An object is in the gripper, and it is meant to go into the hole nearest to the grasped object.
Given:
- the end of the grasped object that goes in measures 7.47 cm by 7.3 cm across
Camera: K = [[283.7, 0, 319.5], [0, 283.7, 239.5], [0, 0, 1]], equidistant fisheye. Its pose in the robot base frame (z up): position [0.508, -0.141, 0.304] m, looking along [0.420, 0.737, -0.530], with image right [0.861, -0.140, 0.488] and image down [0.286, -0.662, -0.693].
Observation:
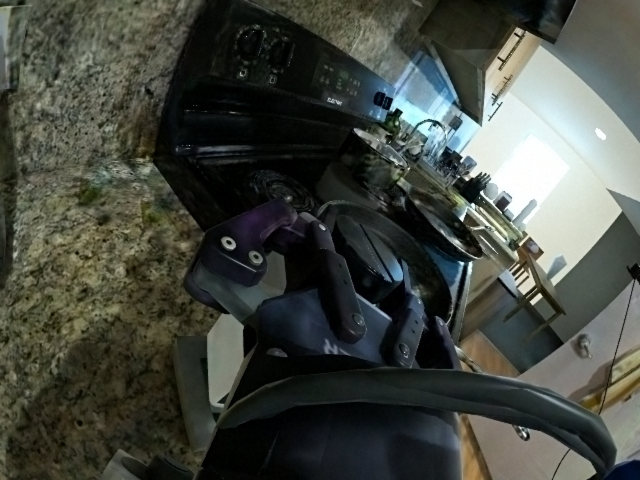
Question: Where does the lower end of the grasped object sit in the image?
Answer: [243, 373]
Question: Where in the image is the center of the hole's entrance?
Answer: [242, 381]
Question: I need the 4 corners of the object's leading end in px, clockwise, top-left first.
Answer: [206, 332], [270, 347], [283, 412], [208, 406]
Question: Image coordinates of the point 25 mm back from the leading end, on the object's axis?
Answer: [256, 362]
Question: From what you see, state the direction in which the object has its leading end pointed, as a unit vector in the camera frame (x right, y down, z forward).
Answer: [-0.61, 0.70, 0.39]
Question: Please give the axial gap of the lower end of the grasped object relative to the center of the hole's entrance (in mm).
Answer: 15.0
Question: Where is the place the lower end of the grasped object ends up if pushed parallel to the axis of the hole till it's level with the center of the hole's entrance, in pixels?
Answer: [239, 378]
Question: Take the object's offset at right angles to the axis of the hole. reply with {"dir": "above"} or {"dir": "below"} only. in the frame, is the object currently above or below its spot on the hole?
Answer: {"dir": "above"}
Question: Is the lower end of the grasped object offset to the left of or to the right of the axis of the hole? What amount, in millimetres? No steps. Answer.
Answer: 3.7 mm left
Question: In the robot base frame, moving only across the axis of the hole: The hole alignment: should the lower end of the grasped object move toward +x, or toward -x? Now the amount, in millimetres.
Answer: 3.3 mm +x
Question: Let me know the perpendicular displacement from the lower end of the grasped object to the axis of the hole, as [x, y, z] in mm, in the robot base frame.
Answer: [3.3, -2.7, 0.0]
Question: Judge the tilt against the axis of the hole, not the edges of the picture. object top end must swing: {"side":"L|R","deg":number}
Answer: {"side":"L","deg":8.2}
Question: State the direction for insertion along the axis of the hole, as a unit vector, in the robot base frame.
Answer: [0.00, 0.00, -1.00]
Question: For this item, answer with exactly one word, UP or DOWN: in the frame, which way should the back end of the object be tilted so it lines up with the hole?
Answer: DOWN
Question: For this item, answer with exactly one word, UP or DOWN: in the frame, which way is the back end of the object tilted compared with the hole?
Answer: UP
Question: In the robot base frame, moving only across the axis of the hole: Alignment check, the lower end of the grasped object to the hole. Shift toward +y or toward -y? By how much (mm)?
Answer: 2.7 mm -y
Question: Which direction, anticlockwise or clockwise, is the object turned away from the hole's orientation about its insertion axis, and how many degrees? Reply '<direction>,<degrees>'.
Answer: clockwise,11.2
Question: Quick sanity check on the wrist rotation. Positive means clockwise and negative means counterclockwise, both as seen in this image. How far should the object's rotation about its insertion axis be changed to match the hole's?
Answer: -11.2°
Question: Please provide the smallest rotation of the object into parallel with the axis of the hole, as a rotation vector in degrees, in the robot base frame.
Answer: [5, -9, 0]
